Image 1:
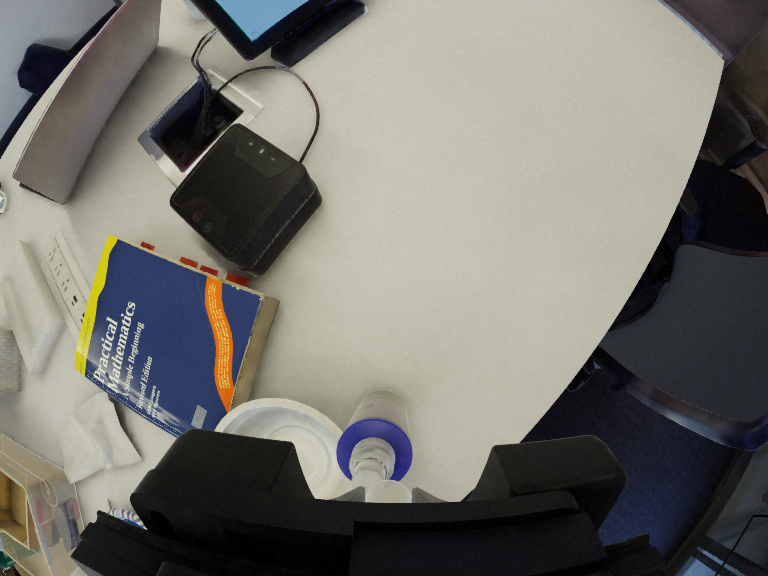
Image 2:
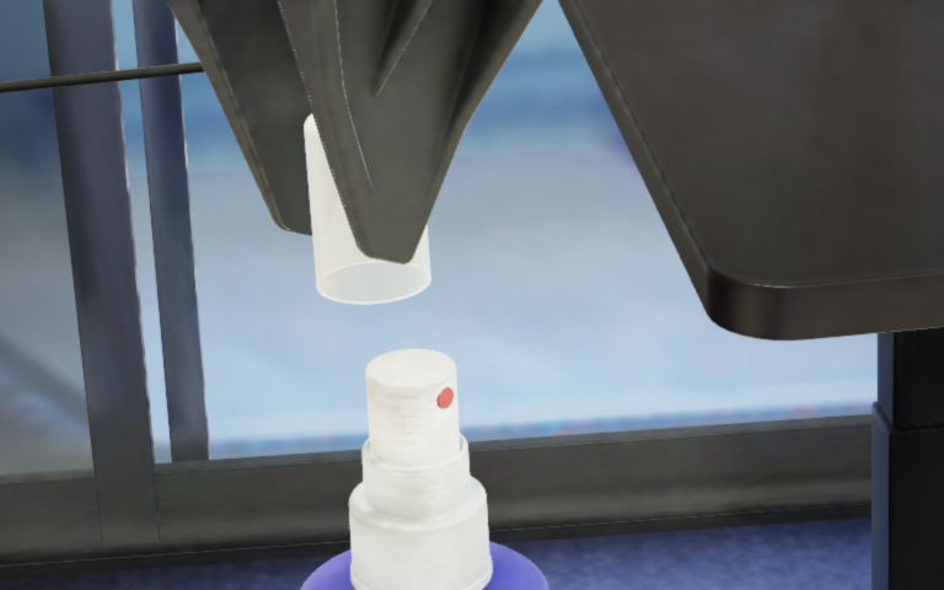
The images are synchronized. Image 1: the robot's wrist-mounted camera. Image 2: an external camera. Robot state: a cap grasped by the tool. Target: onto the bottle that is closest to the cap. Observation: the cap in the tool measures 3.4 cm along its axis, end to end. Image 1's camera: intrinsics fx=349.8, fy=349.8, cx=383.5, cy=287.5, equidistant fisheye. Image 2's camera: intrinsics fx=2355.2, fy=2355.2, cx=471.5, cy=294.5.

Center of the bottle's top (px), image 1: [367, 484]
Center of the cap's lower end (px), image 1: [388, 499]
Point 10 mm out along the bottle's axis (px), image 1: [365, 492]
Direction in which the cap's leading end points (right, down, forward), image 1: [0.02, 0.16, 0.99]
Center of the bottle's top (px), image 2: [410, 365]
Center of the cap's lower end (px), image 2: [373, 282]
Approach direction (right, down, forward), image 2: [0.05, 0.92, 0.38]
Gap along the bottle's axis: 14 mm
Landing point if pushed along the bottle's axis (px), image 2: [378, 347]
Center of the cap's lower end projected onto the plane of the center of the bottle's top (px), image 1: [389, 488]
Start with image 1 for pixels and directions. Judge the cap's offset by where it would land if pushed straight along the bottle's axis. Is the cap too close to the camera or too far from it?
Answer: Too far
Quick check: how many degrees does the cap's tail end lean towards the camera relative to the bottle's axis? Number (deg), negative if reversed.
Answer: 0
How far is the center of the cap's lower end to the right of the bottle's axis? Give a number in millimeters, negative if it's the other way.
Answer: 11
